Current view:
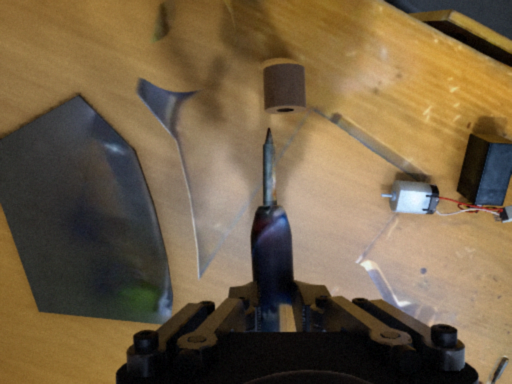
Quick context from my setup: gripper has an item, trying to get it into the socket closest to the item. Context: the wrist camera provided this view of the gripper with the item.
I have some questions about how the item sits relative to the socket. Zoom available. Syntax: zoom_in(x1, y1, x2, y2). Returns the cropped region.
zoom_in(210, 80, 320, 190)
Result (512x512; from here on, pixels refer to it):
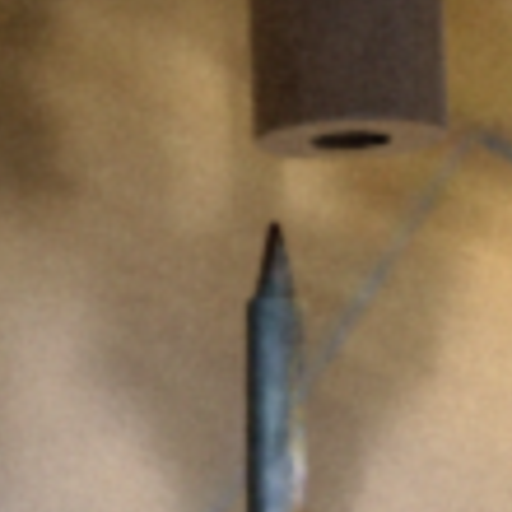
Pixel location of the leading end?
[273, 221]
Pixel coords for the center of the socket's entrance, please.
[350, 140]
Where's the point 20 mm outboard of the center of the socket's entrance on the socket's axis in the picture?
[357, 320]
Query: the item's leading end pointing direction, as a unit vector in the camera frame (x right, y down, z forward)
[-0.04, -1.00, 0.03]
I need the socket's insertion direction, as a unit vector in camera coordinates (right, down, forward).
[-0.04, -1.00, 0.02]
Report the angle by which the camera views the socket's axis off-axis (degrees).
78
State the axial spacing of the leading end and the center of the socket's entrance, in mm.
9
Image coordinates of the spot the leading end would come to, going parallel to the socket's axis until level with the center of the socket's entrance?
[270, 144]
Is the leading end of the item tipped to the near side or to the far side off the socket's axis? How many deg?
0 deg
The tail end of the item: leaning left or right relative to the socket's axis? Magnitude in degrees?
0 deg
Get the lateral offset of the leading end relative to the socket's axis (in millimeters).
9
